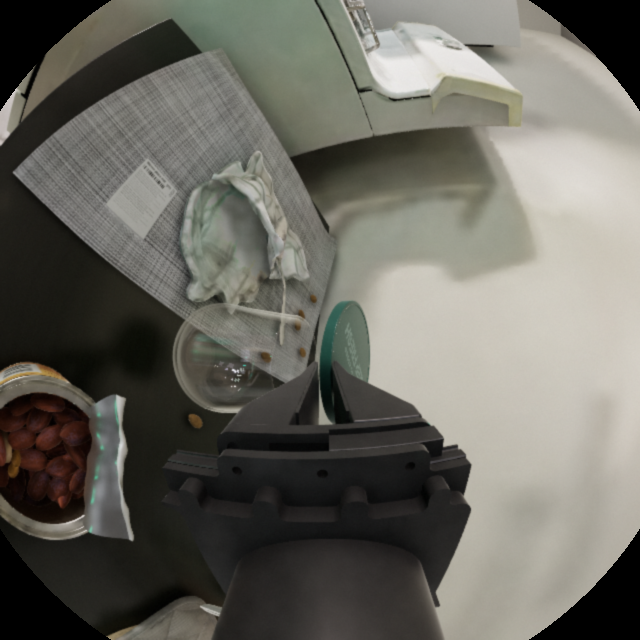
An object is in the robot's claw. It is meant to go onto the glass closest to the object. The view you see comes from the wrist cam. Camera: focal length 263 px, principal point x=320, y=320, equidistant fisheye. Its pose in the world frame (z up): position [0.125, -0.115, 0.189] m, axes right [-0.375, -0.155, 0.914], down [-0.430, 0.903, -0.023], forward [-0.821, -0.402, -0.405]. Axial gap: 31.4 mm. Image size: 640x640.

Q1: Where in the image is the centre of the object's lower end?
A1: x=345, y=363
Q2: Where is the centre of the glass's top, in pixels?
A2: x=298, y=364
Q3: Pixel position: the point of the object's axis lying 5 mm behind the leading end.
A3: x=352, y=363
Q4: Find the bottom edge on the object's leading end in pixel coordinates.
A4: x=341, y=424
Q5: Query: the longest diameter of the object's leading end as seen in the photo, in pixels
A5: 125 px
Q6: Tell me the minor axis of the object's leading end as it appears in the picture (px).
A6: 43 px
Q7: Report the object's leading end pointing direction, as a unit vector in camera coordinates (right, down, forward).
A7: [-0.91, 0.01, 0.42]
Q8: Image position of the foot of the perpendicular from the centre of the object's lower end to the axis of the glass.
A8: x=339, y=367
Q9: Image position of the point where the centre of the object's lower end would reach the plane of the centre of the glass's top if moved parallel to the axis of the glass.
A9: x=305, y=361
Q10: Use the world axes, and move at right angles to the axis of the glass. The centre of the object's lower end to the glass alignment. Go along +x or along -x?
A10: +x
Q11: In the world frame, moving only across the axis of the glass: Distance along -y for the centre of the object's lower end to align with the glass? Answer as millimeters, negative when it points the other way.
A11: -5.6
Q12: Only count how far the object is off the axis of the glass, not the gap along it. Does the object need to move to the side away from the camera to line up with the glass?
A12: No
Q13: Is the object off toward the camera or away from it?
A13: away
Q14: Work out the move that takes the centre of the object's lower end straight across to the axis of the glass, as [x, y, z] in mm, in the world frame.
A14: [10.4, 5.6, 0.0]
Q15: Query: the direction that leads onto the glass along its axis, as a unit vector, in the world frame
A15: [0.00, 0.00, -1.00]
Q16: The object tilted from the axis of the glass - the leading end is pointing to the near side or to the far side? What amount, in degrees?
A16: far side, 1°
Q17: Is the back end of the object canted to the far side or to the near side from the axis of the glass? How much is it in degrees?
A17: near side, 1°
